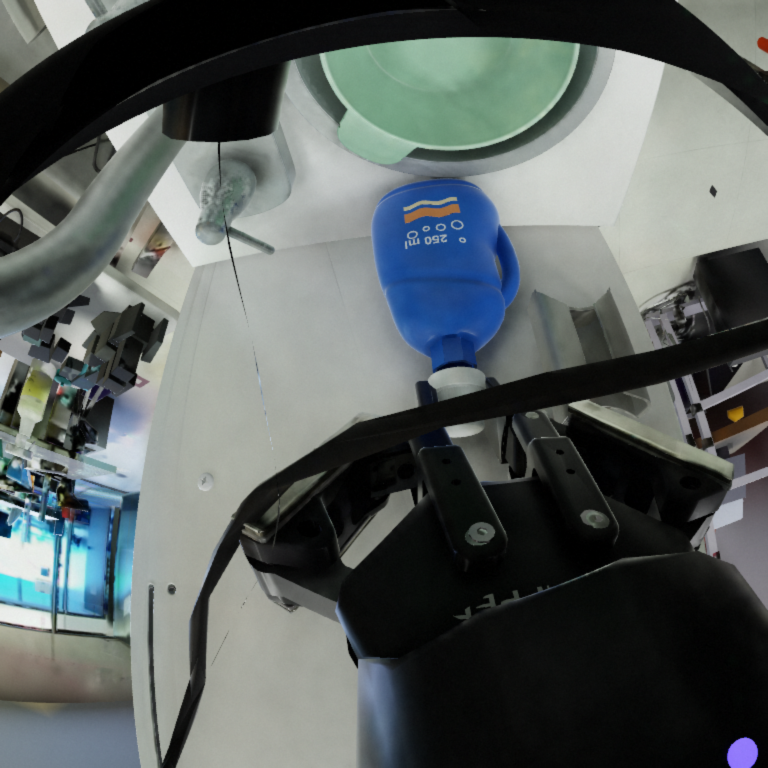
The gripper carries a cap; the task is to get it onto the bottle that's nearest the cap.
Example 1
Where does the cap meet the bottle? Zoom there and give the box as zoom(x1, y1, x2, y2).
zoom(420, 330, 540, 450)
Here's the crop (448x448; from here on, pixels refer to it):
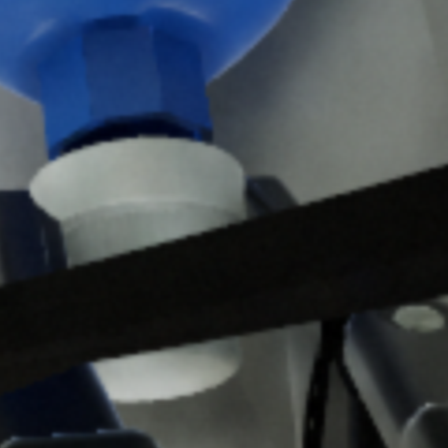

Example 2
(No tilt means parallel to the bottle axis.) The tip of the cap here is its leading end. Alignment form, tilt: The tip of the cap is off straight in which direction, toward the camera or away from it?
The tip is off straight by 3° toward the camera.

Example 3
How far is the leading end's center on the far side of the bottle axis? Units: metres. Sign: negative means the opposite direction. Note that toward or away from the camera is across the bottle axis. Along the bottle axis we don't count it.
0.0040
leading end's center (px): (135, 182)
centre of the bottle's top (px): (130, 155)
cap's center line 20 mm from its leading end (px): (154, 347)
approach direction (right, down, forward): [-0.03, -0.89, 0.46]
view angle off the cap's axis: 66 degrees
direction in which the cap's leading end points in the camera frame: [-0.03, -0.91, 0.41]
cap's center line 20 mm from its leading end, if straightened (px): (156, 344)
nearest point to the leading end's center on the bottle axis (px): (132, 166)
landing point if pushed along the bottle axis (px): (134, 171)
